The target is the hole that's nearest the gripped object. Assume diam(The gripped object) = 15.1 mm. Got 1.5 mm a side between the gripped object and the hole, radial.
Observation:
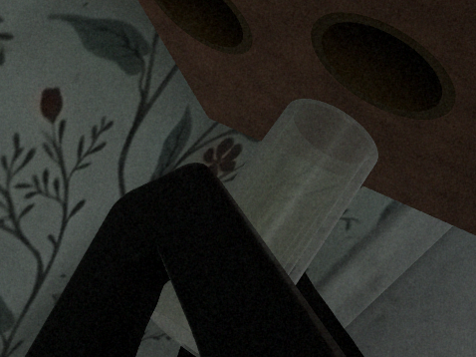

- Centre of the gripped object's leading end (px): [331, 134]
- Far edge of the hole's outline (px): [362, 93]
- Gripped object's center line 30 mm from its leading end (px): [215, 300]
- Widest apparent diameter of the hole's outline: 135 px
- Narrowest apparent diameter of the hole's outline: 65 px
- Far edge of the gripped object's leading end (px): [317, 153]
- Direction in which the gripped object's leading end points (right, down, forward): [0.59, -0.74, 0.33]
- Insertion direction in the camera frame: [0.58, -0.78, 0.24]
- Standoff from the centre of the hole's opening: 8.7 mm
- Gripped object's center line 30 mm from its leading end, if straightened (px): [214, 304]
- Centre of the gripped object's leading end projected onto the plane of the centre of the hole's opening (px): [361, 89]
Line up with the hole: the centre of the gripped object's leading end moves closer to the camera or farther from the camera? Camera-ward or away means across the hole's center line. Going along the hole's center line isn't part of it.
Closer
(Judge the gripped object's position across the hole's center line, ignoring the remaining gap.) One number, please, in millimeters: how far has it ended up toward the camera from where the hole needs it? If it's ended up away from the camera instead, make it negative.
-8.2 mm
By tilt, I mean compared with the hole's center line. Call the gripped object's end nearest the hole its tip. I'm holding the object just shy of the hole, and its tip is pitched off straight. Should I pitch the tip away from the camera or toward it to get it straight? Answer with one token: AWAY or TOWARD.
TOWARD
